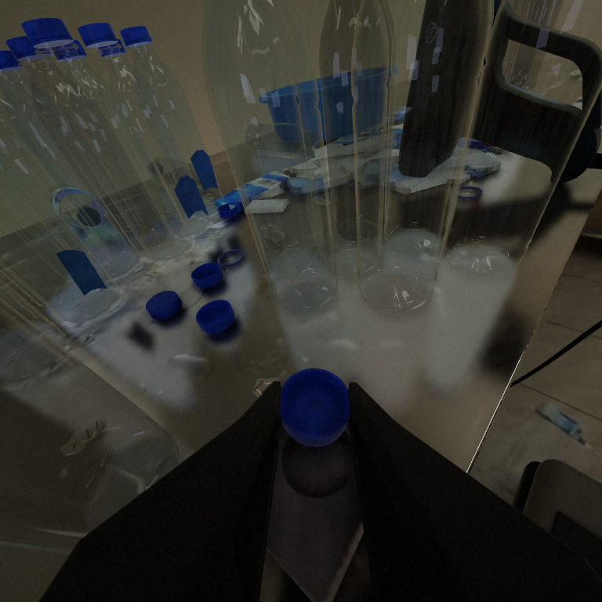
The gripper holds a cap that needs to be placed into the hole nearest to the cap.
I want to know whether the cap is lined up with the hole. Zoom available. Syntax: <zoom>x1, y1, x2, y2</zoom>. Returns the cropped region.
<zoom>180, 290, 440, 550</zoom>
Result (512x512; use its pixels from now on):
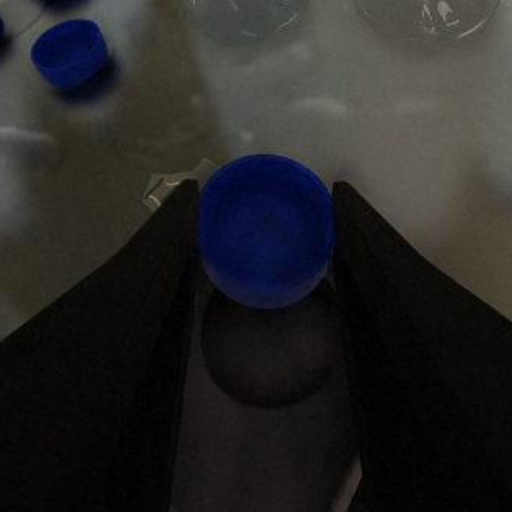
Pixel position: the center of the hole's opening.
(268, 316)
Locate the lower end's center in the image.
(264, 239)
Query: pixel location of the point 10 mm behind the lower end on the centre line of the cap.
(265, 218)
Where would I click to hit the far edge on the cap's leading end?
(244, 182)
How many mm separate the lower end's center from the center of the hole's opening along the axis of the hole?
8 mm
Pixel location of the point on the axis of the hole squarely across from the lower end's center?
(263, 303)
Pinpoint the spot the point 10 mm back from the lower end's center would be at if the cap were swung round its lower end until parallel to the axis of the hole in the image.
(257, 218)
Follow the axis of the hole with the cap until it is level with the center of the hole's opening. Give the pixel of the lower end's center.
(269, 254)
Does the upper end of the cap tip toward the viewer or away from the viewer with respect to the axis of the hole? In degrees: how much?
toward, 3 deg
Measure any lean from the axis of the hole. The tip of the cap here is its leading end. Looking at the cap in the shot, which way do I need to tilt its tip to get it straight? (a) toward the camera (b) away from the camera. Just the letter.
a
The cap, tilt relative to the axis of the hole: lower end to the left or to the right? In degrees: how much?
left, 8 deg
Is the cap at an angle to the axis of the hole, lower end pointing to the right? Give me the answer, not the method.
no
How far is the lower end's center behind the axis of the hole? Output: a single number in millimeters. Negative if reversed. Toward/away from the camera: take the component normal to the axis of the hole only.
+12
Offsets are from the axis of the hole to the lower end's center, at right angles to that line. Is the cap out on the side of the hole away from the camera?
Yes
